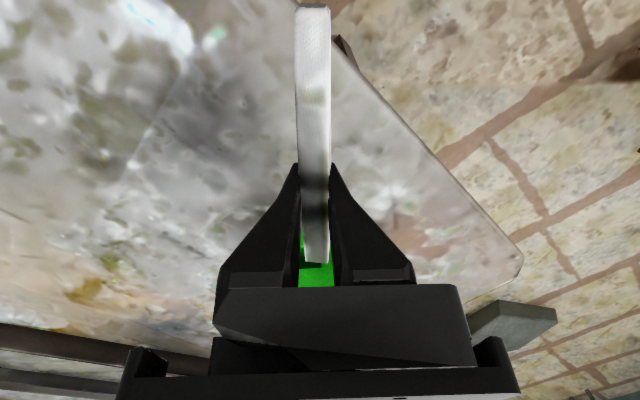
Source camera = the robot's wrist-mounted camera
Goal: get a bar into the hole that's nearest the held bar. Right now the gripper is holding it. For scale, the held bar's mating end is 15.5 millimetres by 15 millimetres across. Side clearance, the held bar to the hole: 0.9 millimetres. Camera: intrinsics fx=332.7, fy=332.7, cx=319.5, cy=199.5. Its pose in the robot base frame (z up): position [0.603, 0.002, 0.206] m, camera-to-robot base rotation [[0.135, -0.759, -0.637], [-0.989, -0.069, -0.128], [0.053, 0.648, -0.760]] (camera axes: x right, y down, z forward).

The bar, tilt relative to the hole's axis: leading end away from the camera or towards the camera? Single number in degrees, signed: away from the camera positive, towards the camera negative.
-1
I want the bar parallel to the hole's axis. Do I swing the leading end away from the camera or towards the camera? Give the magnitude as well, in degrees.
1° away
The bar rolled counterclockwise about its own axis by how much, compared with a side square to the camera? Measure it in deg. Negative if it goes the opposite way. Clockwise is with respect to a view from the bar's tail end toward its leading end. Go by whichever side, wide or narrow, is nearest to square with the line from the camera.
-8
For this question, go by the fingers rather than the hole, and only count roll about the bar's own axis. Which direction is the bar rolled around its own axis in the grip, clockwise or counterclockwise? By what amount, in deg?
8° clockwise
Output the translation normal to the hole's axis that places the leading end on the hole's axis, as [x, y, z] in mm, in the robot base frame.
[-0.8, 5.7, -0.2]
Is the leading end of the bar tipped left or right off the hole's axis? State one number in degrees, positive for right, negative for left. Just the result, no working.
0
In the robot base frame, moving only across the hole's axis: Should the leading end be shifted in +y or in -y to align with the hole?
+y
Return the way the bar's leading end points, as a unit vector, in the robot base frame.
[-0.97, -0.15, -0.20]
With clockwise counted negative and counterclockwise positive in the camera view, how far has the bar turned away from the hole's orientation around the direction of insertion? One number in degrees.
-9°
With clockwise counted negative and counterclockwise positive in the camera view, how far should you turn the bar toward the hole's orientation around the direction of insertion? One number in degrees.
+9°
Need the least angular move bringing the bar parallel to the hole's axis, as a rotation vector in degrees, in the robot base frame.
[0, -1, 0]
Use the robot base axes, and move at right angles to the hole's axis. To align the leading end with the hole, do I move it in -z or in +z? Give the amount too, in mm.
0 mm
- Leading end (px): [317, 252]
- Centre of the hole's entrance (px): [309, 256]
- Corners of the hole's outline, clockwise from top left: [296, 245], [321, 244], [322, 267], [296, 269]
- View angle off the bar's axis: 29°
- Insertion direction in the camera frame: [0.01, 0.61, 0.79]
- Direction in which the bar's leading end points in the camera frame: [0.01, 0.62, 0.79]
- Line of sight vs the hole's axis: 28°
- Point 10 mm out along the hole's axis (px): [308, 249]
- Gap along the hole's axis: 5 mm
